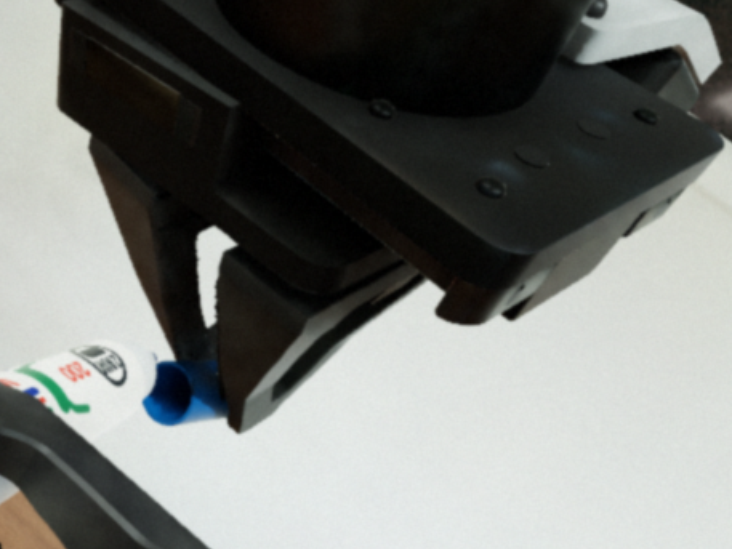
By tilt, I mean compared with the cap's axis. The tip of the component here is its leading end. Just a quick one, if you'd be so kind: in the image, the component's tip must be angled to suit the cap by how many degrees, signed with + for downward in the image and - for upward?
+9°
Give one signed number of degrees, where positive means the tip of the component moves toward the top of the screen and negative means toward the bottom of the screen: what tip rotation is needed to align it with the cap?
-9
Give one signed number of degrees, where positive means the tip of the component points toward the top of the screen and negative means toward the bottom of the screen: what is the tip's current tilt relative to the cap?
9
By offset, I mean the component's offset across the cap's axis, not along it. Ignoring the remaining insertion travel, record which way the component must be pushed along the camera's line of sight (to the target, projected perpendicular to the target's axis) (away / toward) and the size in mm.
Away, 5.3 mm
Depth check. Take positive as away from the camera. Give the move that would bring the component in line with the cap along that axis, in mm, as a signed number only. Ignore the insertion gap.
+5.3
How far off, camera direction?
5.3 mm too close to the camera.
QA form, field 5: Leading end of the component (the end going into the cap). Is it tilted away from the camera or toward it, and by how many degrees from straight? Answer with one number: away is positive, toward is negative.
17°
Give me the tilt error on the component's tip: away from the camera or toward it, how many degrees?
Away from the camera, 17°
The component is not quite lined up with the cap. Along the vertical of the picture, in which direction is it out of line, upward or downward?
Upward
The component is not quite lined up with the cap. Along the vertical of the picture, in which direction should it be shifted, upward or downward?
Downward
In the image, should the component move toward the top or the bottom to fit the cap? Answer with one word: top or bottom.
bottom
